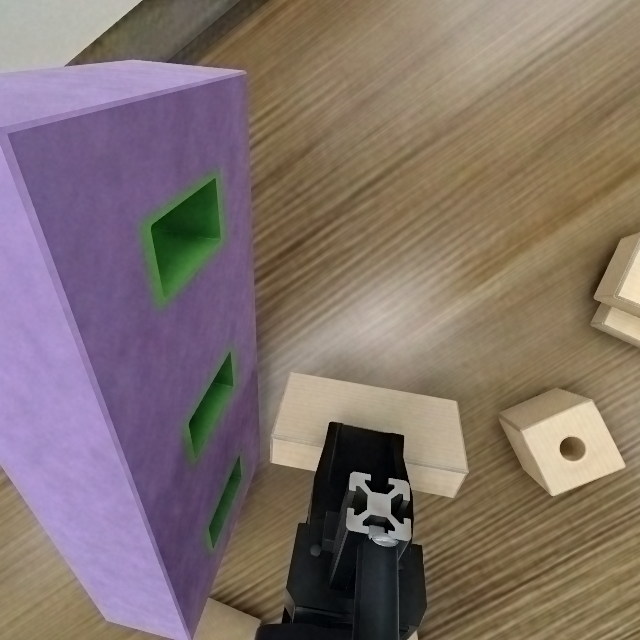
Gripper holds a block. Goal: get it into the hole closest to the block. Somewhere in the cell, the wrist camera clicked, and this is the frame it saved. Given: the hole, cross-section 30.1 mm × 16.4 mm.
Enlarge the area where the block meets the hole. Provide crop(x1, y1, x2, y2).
crop(130, 180, 510, 560)
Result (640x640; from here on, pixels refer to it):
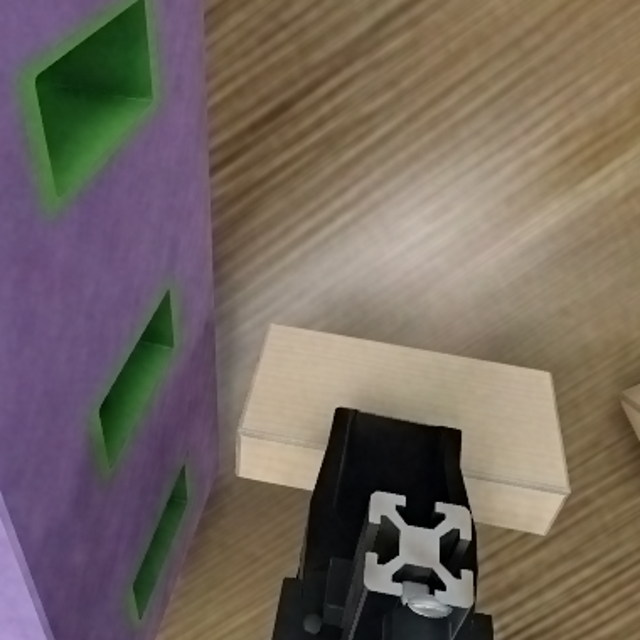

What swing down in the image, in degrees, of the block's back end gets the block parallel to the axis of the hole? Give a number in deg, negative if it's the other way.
1

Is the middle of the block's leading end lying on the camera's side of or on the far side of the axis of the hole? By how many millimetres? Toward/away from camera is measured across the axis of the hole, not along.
Far side, 19.1 mm

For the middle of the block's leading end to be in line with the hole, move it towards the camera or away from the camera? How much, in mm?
Towards, 19.1 mm

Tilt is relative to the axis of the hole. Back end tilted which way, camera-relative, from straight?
Away from the camera.

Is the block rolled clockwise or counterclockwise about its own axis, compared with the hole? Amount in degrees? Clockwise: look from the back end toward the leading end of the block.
0°
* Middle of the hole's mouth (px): (141, 374)
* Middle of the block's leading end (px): (252, 396)
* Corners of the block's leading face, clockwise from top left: (268, 321), (264, 368), (233, 478), (236, 430)
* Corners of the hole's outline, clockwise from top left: (169, 287), (174, 347), (110, 471), (98, 409)
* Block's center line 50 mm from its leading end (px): (495, 441)
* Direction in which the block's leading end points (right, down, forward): [-0.98, -0.17, 0.05]
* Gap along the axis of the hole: 17.4 mm
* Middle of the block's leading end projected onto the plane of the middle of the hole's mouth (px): (171, 379)
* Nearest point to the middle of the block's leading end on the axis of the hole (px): (233, 393)
